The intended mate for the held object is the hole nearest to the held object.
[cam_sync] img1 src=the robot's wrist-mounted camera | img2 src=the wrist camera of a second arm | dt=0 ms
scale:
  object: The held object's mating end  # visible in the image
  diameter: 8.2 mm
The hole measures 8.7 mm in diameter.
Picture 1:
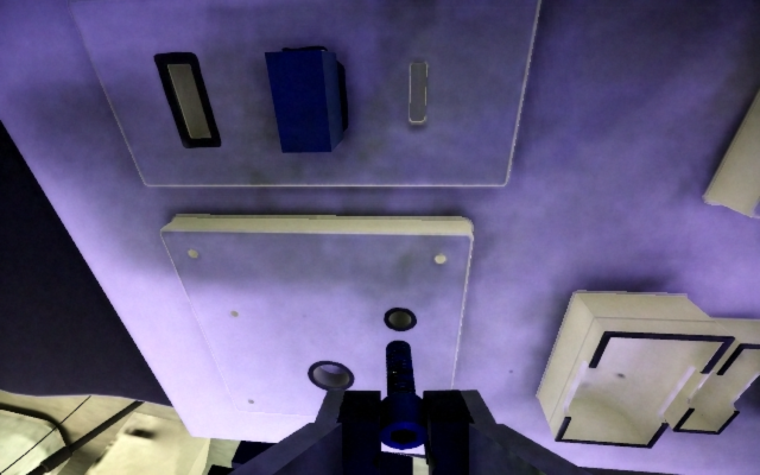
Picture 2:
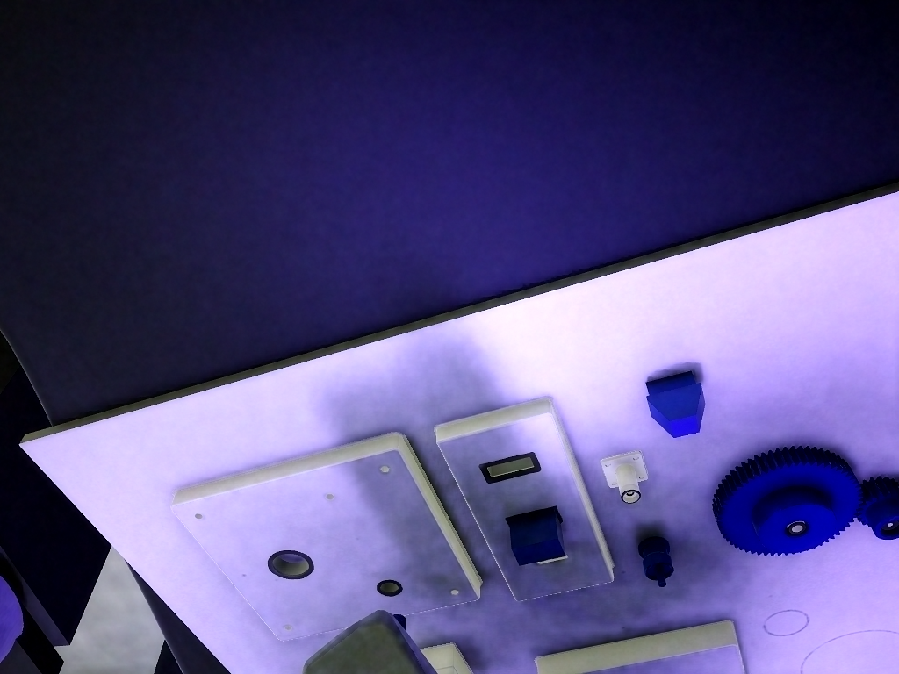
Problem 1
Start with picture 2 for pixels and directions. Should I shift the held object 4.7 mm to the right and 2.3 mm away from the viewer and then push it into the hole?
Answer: No. That move goes the wrong way. Tilt the held object's tail end 4.1° toward the viewer, pivoting on its leading end. Shift the held object 4.7 mm to the left and 2.3 mm away from the viewer. Then push it straight in.
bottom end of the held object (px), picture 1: x=398, y=347
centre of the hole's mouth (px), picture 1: x=400, y=319
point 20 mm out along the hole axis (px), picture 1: x=398, y=362
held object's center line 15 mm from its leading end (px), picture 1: x=400, y=389
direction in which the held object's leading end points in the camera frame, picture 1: [0.00, -0.49, 0.87]
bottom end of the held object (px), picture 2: x=397, y=618
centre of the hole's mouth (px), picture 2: x=389, y=588
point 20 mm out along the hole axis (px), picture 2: x=386, y=624
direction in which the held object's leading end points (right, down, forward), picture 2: [-0.03, -0.65, 0.76]
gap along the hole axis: 18.1 mm
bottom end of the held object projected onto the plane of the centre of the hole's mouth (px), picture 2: x=399, y=585
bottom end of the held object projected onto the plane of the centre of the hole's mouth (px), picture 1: x=399, y=309

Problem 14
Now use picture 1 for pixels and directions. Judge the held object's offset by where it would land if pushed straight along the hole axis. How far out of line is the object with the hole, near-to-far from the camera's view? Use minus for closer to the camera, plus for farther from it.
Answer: -5.3 mm

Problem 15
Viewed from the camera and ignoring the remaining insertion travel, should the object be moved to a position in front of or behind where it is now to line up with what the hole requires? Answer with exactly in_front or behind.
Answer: behind
